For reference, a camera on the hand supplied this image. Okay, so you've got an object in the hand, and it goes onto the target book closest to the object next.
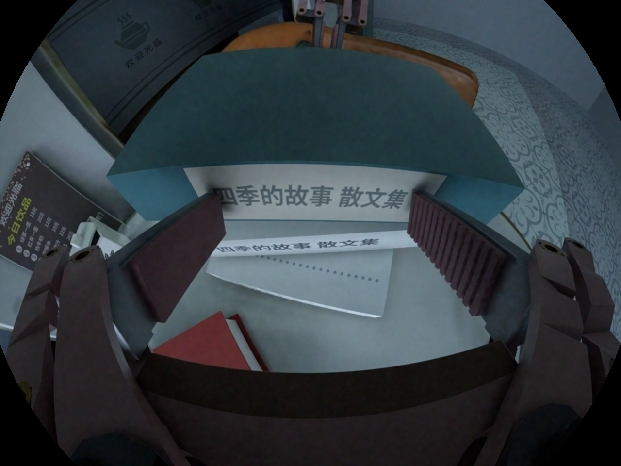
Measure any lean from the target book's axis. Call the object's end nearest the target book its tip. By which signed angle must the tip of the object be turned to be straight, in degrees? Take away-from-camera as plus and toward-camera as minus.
+5°

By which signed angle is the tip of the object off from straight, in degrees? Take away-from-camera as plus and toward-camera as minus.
-5°

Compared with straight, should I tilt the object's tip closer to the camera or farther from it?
Farther from the camera.

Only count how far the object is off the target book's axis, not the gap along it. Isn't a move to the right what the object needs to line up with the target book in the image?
Yes

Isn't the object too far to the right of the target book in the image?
No

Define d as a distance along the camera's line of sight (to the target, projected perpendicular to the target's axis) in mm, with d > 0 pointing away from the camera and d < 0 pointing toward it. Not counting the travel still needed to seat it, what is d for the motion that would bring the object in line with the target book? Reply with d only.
11.6

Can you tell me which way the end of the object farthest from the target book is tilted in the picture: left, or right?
Right

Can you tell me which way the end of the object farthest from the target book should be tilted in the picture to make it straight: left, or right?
Left
